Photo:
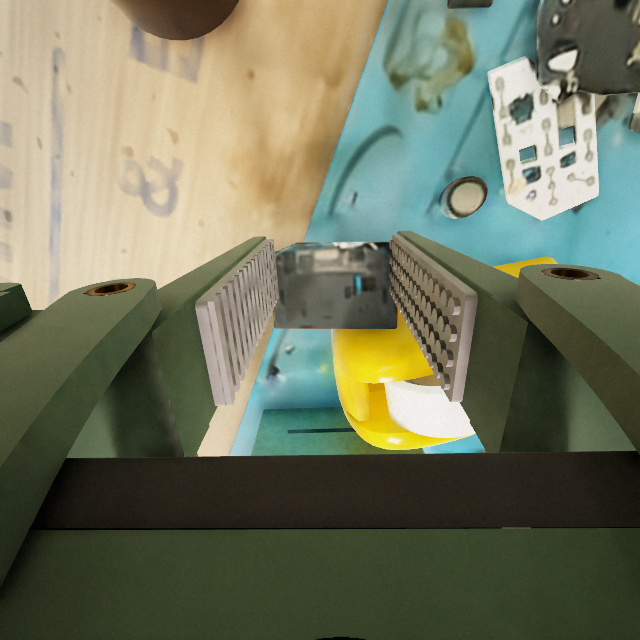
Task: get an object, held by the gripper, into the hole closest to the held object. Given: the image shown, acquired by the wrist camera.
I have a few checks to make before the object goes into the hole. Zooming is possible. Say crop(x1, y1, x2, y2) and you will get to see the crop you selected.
crop(160, 140, 490, 470)
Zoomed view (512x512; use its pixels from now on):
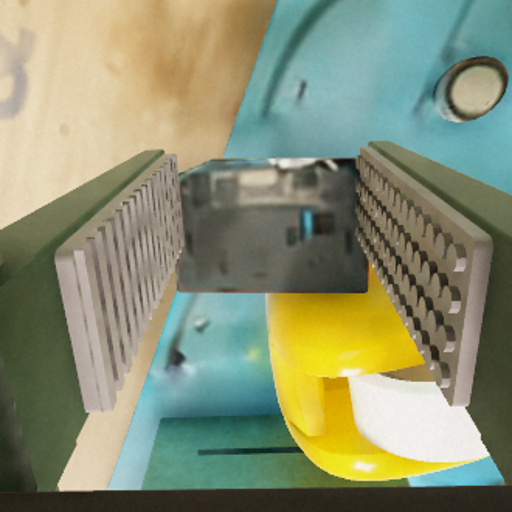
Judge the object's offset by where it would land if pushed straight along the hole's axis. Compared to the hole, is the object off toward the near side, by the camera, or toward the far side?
Toward the near side, 11.9 mm.
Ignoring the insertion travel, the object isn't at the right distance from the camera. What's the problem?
It's too close to the camera.
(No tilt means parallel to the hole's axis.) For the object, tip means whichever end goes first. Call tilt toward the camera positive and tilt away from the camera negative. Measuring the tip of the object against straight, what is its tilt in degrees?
+5.9°
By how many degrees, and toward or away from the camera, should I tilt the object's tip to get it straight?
5.9 degrees, away from the camera.
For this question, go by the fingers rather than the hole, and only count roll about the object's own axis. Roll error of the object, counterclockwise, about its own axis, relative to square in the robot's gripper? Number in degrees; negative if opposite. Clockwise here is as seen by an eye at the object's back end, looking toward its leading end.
-6.2
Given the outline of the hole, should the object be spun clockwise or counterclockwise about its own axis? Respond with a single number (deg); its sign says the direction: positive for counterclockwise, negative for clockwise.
7.1
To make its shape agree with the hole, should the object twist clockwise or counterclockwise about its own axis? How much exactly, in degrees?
Counterclockwise, 7.1°
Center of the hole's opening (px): (274, 450)
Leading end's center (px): (270, 292)
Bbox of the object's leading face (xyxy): [176, 291, 368, 294]
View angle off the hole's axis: 50.1°
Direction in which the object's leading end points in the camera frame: [0.05, 0.96, 0.26]
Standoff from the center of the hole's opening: 58.7 mm
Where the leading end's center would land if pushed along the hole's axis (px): (275, 478)
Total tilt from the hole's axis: 5.9°
